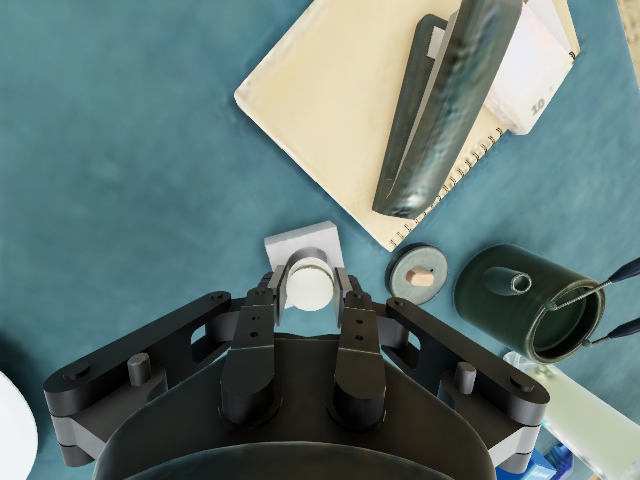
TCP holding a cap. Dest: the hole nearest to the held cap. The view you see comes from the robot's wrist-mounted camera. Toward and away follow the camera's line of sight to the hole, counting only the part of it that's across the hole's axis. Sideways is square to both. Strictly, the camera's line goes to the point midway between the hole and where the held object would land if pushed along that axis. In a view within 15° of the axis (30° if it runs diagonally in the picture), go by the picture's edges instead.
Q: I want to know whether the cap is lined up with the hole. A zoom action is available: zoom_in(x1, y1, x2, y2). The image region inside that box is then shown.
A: zoom_in(280, 220, 380, 320)
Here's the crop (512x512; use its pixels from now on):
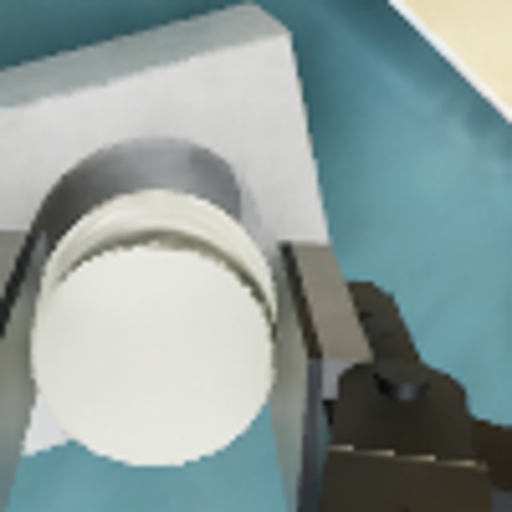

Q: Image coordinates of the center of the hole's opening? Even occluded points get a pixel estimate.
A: x=147, y=250

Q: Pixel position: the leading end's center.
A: x=157, y=295

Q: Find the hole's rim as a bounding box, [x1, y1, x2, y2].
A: [27, 136, 262, 357]

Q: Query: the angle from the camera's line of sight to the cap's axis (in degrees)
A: 23 degrees

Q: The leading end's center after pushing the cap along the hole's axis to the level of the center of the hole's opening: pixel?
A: x=148, y=276

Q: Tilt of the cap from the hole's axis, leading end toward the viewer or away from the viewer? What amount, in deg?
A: Away, 8 degrees

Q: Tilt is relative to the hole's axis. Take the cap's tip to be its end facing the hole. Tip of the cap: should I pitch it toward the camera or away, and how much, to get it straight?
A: Toward, 8°

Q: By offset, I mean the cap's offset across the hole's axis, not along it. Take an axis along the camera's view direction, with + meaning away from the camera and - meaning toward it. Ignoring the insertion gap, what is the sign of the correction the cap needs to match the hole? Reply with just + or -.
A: -

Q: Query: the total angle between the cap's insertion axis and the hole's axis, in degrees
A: 13 degrees
